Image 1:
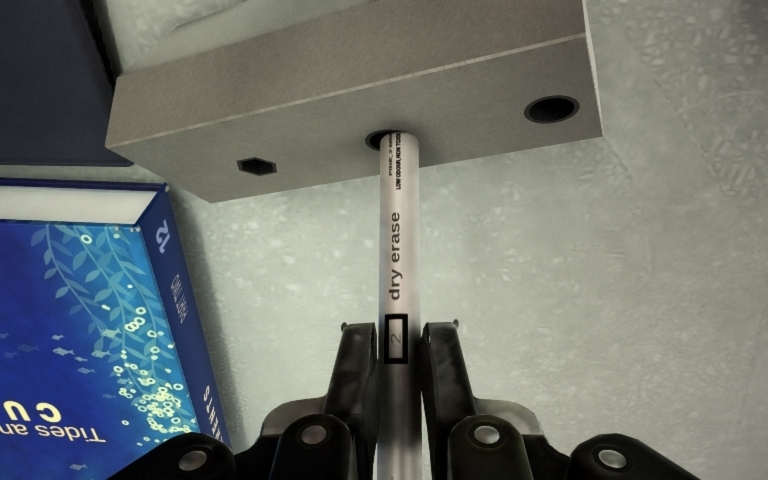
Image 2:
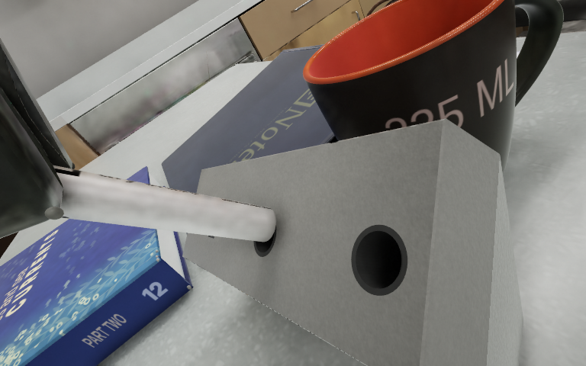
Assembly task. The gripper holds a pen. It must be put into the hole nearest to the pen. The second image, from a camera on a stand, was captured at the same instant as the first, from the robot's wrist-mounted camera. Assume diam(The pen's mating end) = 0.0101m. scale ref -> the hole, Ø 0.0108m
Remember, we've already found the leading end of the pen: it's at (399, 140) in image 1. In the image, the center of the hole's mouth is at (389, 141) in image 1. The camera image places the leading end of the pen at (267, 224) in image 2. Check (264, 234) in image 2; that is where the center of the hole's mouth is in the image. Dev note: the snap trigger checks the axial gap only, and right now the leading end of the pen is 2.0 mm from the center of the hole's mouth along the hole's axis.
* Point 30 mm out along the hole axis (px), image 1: (387, 245)
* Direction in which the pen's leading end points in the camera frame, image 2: [0.80, 0.21, 0.56]
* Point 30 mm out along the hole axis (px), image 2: (164, 219)
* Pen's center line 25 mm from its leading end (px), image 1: (399, 229)

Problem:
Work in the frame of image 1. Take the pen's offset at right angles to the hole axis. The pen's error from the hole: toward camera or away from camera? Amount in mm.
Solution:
Toward camera, 4.6 mm.
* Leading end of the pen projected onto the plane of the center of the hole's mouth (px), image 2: (273, 225)
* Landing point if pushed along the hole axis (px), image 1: (399, 133)

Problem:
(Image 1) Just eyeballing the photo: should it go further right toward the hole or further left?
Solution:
It should go further left.

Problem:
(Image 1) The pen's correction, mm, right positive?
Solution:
-2.8 mm

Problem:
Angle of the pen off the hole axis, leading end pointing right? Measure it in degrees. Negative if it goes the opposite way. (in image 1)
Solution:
-0.4

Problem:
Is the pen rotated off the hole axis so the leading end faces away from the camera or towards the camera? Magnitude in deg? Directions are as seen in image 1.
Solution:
0.8° towards

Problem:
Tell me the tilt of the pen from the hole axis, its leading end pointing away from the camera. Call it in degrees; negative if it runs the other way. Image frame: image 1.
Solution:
-0.8

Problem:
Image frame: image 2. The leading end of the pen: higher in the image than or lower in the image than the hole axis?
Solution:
Higher
